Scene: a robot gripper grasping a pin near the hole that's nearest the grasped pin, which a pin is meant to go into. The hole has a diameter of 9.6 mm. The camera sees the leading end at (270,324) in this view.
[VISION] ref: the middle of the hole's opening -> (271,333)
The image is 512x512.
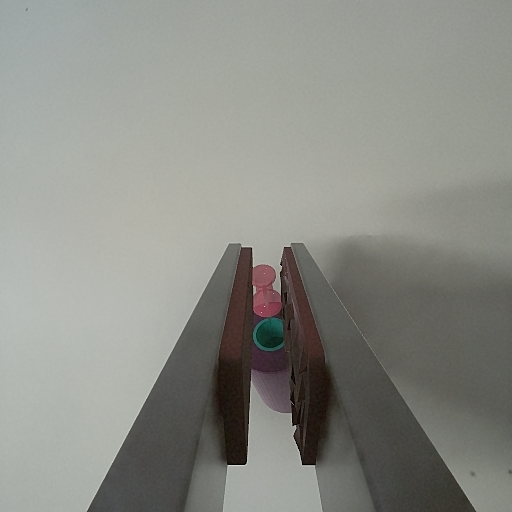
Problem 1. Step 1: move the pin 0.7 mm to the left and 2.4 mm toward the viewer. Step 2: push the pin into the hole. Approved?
Not yet. Swing the pin's tail end 4.7° to the left, pivoting on its leading end. Then make that move, and slide it straight in.
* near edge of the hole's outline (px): (275,347)
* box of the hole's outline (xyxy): [255, 320, 286, 348]
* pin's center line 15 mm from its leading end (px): (265,294)
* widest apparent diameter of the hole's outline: 31 px
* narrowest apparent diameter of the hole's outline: 27 px
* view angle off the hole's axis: 31.5°
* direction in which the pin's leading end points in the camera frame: [0.13, 0.72, 0.69]
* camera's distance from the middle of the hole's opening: 8.8 cm
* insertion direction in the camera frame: [0.21, 0.71, 0.68]
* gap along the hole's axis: 1.2 mm
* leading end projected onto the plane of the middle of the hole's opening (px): (271,326)
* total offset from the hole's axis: 2.5 mm
